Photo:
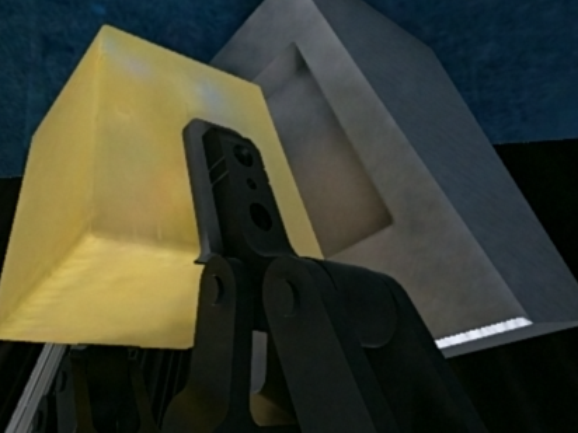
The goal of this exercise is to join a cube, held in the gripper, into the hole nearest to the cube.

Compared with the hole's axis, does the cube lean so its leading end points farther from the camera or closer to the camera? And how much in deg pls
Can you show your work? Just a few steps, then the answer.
If it were straight, the cube would be seen about 51° from end-on
It's seen about 52° from end-on
Its rear end leans 52 - 51 = 1° farther from the camera, so its leading end points closer to the camera
Final answer: Closer, 1 degree
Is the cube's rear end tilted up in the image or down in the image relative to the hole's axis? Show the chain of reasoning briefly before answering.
Leading end at (226, 209)
50 mm back along its center line: (109, 181)
If it were straight, that would be at (106, 194)
The difference has a component of 13.3 px up in the image
At about 3.28 px/mm, that's 13.3 / 3.28 = 4.1 mm
Its rear end leans asin(4.1 / 50) = 5° that way, so its leading end points down in the image
Final answer: Up
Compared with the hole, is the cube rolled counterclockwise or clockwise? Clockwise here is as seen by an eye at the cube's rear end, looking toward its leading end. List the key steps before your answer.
Across its leading end, its midline runs from (210, 132) to (250, 321)
Matched to the hole, that would run from (211, 131) to (248, 322)
So it's rolled about 2° counterclockwise
Final answer: Counterclockwise
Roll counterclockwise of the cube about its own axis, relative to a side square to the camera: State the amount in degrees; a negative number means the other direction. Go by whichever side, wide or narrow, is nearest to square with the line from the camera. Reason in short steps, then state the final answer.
Across its leading end, its midline runs from (210, 132) to (250, 321)
Square to the camera, that would run from (239, 118) to (211, 318)
So it's rolled about 33° counterclockwise
Final answer: 33
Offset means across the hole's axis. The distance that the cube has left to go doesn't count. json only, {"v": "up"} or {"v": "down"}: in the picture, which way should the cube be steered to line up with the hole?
{"v": "up"}
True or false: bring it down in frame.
False
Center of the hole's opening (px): (266, 166)
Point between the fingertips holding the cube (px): (153, 190)
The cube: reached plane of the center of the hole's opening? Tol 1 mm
No
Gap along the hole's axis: 15.8 mm
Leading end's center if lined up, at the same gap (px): (235, 160)
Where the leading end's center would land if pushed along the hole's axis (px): (258, 213)
